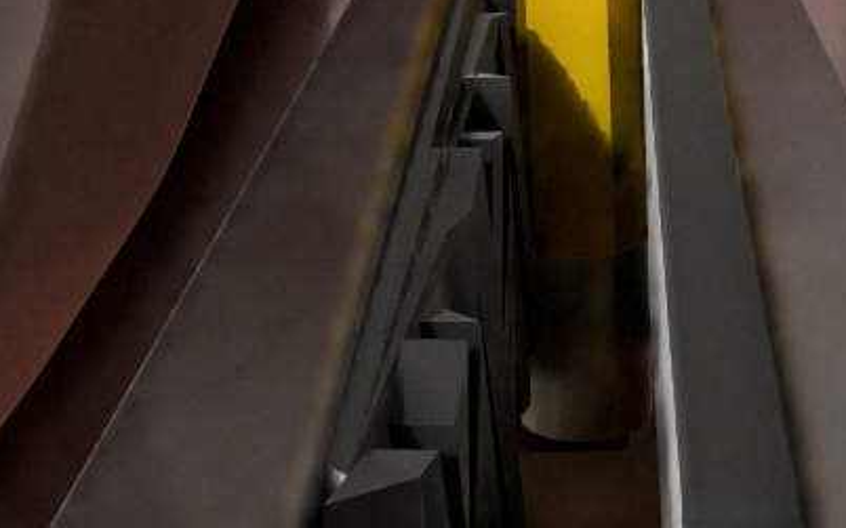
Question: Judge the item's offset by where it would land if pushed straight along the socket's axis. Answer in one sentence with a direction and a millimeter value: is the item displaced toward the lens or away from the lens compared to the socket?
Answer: It is displaced 4.2 mm toward the lens.
